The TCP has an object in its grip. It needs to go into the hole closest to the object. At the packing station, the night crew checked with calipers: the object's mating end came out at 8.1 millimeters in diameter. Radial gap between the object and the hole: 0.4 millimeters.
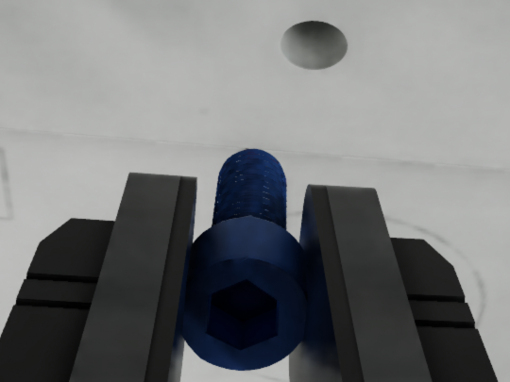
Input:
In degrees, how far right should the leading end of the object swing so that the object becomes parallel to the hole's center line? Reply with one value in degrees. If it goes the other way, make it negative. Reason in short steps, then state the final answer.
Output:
Leading end at (252, 179)
20 mm back along its center line: (246, 269)
If it were straight, that would be at (240, 327)
The difference has a component of 4.0 px right
At about 9.67 px/mm, that's 4.0 / 9.67 = 0.4 mm
Its tail end leans asin(0.4 / 20) = 1° that way, so its leading end points left
Answer: 1

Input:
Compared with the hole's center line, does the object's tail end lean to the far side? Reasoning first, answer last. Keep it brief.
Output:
If it were straight, the object would be seen about 51° from end-on
It's seen about 27° from end-on
Its tail end leans 51 - 27 = 24° to the near side, so its leading end points to the far side
Answer: No
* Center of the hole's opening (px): (313, 46)
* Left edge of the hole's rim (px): (280, 44)
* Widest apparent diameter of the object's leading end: 69 px
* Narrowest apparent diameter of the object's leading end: 61 px
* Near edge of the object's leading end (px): (253, 148)
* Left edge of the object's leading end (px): (217, 178)
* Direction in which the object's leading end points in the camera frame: [-0.04, -0.31, 0.95]
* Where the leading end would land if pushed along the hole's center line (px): (263, 44)
